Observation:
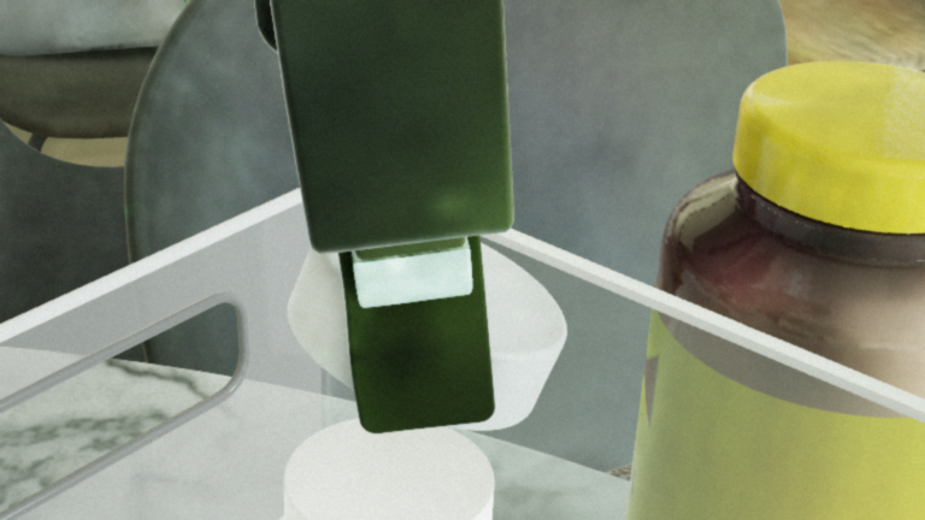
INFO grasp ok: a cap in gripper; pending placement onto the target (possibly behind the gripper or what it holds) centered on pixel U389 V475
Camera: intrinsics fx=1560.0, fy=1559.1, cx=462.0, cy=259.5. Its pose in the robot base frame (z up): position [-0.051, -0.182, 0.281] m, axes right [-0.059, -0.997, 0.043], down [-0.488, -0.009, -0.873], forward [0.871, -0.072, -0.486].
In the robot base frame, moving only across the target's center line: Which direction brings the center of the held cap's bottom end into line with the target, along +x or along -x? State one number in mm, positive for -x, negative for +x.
-11.5

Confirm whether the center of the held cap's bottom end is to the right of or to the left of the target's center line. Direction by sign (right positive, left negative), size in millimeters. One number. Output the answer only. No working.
3.6

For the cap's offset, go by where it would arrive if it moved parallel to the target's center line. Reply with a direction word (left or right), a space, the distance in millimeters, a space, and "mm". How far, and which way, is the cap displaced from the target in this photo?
right 3.6 mm

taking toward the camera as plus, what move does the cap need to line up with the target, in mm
-11.4 mm

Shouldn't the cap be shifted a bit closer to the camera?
No

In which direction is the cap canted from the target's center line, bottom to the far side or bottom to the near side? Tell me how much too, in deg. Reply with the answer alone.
4 deg to the near side

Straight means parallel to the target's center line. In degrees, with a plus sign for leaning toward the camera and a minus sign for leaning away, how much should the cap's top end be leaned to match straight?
+4°

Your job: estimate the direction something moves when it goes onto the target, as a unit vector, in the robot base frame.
[0.00, 0.00, -1.00]

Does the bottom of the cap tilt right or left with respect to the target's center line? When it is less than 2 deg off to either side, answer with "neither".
Left

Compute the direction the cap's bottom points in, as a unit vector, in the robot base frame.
[-0.06, 0.34, -0.94]

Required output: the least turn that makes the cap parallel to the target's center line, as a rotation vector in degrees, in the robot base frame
[-20, -3, 0]
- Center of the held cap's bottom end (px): [412, 351]
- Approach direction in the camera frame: [-0.04, 0.87, 0.49]
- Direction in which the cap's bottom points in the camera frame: [-0.38, 0.84, 0.38]
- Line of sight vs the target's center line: 53 deg

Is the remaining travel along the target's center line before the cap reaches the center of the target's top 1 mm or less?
No
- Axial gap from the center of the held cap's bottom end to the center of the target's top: 36.0 mm
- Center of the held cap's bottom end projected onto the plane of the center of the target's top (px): [406, 512]
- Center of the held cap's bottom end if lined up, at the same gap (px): [393, 317]
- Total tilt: 20 deg
